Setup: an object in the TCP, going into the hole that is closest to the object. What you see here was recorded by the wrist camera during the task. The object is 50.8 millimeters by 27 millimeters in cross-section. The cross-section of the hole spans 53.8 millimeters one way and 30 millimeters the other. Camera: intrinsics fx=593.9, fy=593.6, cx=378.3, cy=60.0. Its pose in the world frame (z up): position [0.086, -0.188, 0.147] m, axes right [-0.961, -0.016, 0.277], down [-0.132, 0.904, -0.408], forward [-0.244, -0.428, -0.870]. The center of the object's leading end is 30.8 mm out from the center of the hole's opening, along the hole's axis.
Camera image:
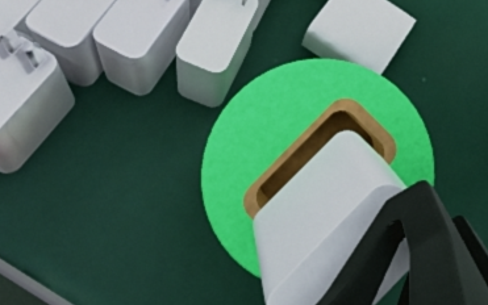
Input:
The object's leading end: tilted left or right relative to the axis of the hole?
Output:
left
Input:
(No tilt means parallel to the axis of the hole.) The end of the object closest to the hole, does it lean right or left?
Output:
It leans left.
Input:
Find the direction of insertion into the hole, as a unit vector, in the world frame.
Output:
[-0.09, -0.39, -0.92]
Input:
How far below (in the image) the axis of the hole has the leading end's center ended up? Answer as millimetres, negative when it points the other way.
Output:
3
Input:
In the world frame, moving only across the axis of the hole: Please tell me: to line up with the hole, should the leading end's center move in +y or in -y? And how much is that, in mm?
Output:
3 mm -y
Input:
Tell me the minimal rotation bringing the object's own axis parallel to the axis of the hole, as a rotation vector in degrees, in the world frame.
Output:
[11, 7, -4]
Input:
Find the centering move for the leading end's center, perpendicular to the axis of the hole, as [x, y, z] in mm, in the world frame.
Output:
[-1.4, -2.9, 1.4]
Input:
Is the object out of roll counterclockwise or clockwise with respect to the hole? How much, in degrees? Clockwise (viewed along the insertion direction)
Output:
0°
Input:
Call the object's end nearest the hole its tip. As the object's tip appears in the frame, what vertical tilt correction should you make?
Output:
Tip tilted down
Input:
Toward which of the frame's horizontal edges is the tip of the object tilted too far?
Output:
Toward the top edge
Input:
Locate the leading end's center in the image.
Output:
(322,196)
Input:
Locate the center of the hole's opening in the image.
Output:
(321,174)
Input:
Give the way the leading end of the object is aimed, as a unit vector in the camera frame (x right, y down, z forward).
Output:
[-0.27, -0.18, 0.94]
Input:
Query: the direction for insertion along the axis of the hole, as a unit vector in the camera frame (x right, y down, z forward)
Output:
[-0.16, 0.03, 0.99]
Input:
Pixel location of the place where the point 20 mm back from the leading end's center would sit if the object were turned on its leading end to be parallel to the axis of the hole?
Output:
(325,208)
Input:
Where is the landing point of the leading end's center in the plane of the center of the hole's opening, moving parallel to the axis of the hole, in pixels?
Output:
(317,182)
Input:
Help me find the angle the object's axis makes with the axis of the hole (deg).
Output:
14
